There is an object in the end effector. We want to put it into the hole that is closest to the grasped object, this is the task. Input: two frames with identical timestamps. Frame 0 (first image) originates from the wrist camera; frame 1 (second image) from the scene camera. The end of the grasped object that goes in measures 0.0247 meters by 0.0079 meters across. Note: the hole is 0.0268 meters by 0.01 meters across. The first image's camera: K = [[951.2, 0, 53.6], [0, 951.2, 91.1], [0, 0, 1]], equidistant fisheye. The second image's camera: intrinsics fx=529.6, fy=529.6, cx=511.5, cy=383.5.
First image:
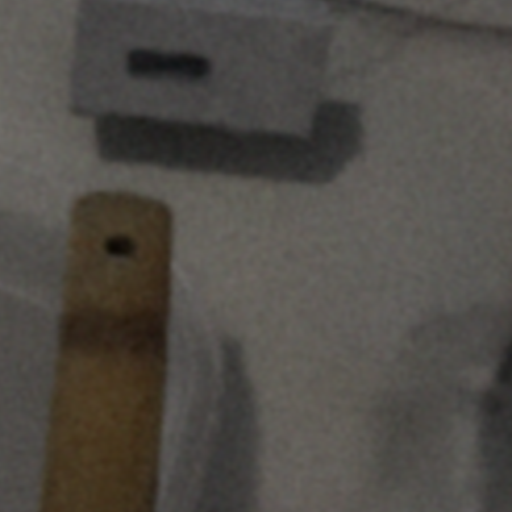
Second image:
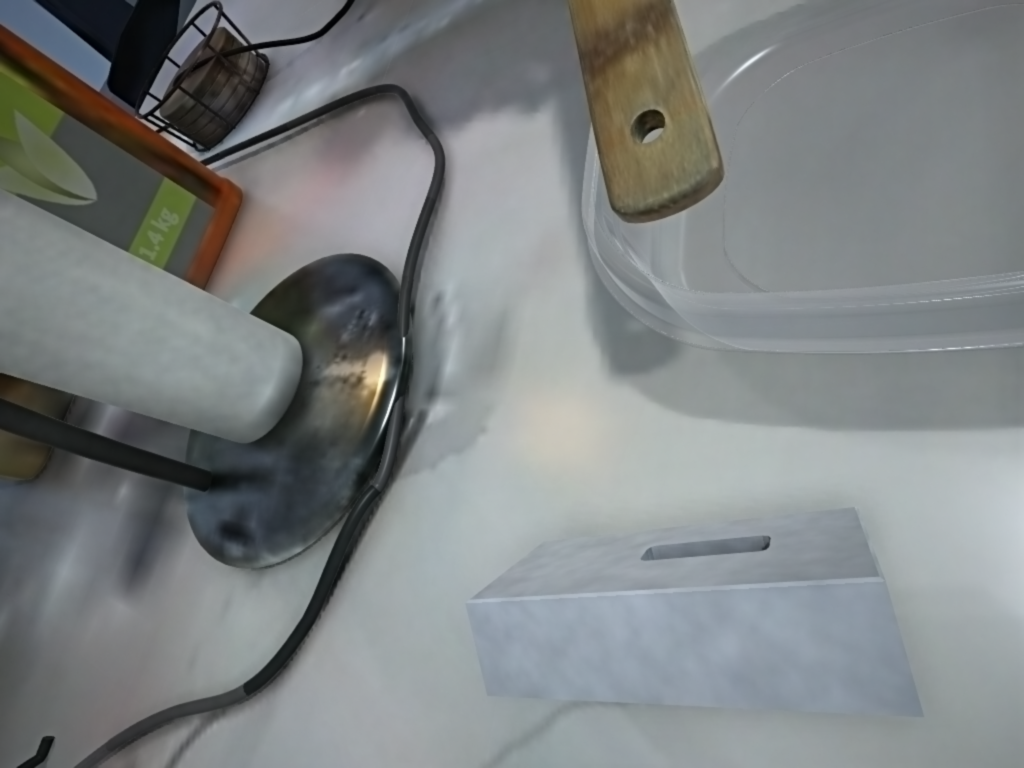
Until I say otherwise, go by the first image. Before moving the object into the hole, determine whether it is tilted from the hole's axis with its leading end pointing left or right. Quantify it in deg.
0 degrees
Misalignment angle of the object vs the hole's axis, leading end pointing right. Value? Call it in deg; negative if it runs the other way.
0
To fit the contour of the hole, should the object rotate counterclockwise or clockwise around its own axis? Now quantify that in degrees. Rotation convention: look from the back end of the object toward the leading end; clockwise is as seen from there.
0 degrees
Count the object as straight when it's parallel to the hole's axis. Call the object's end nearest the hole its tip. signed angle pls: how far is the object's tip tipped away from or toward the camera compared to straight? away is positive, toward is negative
-12°
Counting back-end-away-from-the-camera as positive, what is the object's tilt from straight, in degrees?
12 degrees
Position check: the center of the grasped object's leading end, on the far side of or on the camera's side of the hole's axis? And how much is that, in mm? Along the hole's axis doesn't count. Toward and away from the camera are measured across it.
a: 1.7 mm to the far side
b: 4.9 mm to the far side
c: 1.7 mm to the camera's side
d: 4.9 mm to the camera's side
a
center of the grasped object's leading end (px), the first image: (122, 199)
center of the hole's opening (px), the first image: (169, 67)
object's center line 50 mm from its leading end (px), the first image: (109, 365)
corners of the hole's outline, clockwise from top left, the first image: (129, 48), (213, 58), (208, 86), (125, 76)
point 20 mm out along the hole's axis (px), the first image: (169, 97)
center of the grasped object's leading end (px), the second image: (671, 210)
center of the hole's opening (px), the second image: (703, 548)
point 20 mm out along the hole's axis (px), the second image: (679, 458)
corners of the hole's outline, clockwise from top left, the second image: (649, 546), (771, 534), (768, 550), (638, 561)
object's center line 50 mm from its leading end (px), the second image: (626, 28)
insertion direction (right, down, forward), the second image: [0.24, 0.97, -0.06]
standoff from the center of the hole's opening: 73.0 mm
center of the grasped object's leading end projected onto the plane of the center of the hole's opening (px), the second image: (760, 538)
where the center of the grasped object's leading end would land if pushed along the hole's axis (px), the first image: (132, 71)
